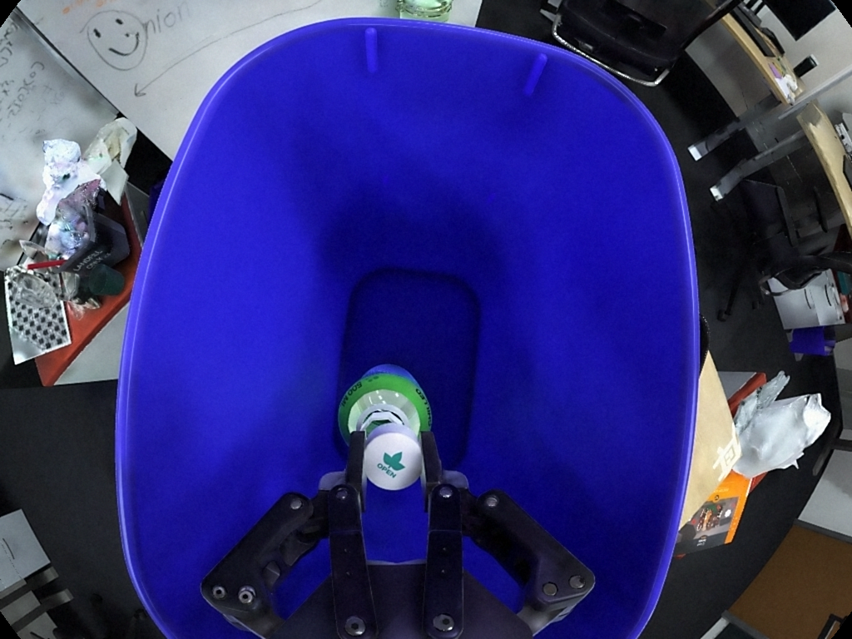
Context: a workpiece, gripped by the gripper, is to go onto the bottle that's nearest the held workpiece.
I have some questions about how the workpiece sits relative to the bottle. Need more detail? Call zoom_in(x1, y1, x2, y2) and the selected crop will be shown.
zoom_in(340, 410, 440, 510)
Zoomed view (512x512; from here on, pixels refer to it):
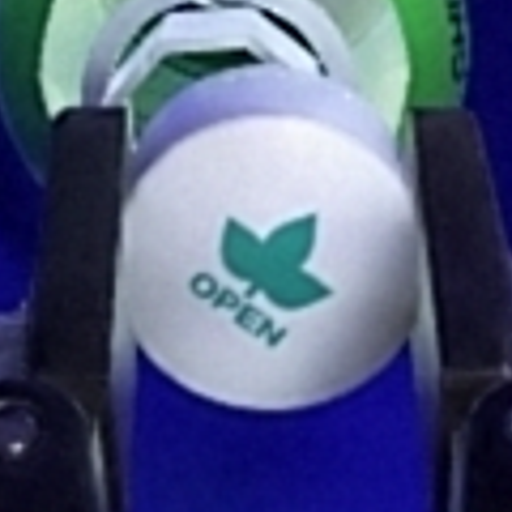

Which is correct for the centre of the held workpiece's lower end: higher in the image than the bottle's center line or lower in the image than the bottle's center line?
lower

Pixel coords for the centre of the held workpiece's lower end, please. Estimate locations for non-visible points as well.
(268, 203)

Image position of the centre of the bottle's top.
(214, 143)

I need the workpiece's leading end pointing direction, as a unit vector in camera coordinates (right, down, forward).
[-0.10, 0.07, 0.99]

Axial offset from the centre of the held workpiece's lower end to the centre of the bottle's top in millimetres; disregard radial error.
Hard to tell from nearly end-on: about 0 to 18 mm. A side view would help.

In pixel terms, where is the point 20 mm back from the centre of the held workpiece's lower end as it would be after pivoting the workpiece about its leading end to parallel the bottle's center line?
(267, 261)

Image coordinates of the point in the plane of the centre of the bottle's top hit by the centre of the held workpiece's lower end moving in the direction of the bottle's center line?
(268, 190)
